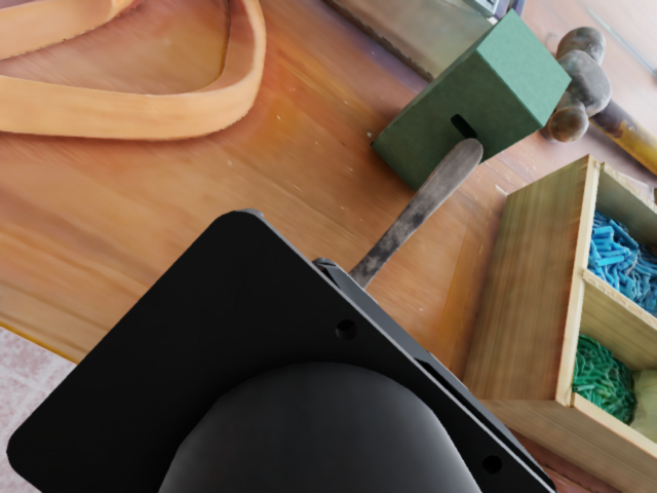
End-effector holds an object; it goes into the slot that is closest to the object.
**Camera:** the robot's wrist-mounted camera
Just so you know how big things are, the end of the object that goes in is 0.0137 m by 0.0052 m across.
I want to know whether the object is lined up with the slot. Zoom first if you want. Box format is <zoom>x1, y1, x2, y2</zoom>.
<zoom>380, 70, 530, 220</zoom>
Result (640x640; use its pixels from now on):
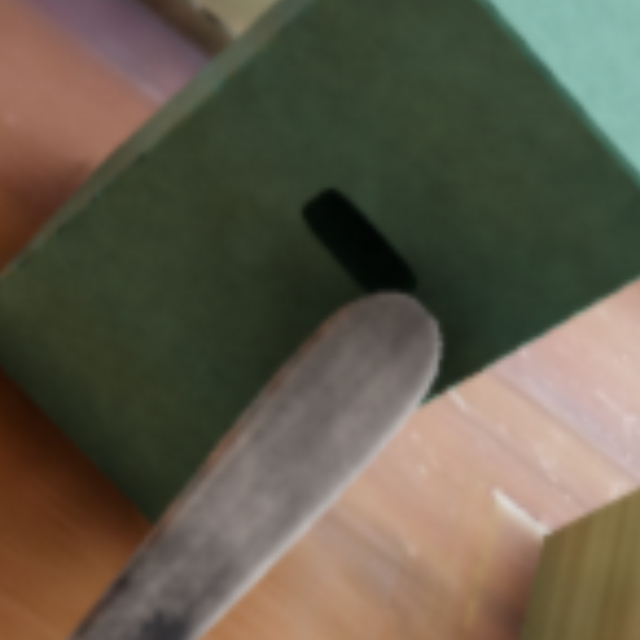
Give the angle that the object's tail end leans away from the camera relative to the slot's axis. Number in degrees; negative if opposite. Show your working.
If it were straight, the object would be seen about 39° from end-on
It's seen about 58° from end-on
Its tail end leans 58 - 39 = 19° away from the camera, so its leading end points towards the camera
Answer: +19
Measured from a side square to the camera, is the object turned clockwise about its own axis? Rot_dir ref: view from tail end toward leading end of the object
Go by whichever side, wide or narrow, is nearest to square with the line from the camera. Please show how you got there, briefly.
Across its leading end, its midline runs from (390, 285) to (440, 339)
Square to the camera, that would run from (386, 288) to (445, 336)
So it's rolled about 14° clockwise
Answer: Yes
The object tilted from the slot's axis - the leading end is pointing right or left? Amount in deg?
Right, 5°
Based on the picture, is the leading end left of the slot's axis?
No
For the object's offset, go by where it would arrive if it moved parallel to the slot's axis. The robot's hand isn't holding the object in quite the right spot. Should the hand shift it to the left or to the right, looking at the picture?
It should shift it to the left.
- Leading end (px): (415, 312)
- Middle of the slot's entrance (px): (359, 247)
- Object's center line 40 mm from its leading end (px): (186, 573)
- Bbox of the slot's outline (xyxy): [302, 189, 416, 304]
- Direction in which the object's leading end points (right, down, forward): [0.66, -0.73, 0.18]
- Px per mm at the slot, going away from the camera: 7.7
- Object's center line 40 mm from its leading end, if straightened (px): (259, 536)
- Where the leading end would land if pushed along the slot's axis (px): (427, 296)
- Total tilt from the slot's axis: 20°
